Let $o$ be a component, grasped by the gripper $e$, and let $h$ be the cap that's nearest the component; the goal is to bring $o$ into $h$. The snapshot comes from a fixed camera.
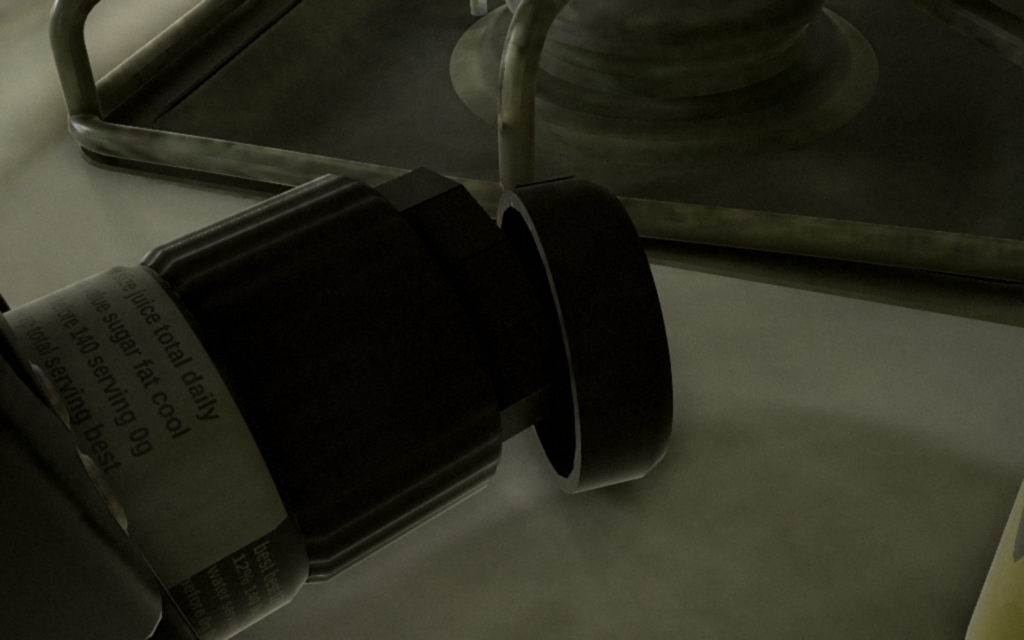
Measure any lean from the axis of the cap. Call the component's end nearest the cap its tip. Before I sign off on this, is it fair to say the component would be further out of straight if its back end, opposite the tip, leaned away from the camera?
No
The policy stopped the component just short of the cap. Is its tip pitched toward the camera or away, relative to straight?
Its tip is pitched away from the camera.
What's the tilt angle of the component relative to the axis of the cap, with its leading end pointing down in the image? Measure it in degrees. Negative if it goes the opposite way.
-15
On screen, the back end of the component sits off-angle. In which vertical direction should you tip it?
Up
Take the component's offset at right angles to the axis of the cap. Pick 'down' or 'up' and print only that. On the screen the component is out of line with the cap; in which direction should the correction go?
down
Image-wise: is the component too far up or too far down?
Too far up
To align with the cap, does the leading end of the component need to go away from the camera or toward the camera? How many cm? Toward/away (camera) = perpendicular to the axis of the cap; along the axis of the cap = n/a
0.59 cm away
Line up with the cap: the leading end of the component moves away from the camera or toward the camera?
Away
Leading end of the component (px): (472, 298)
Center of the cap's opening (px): (534, 342)
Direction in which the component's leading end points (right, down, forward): [0.81, -0.43, 0.41]
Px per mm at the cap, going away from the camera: 1.4
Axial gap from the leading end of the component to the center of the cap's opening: 0.79 cm
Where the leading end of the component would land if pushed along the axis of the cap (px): (531, 286)
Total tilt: 21°
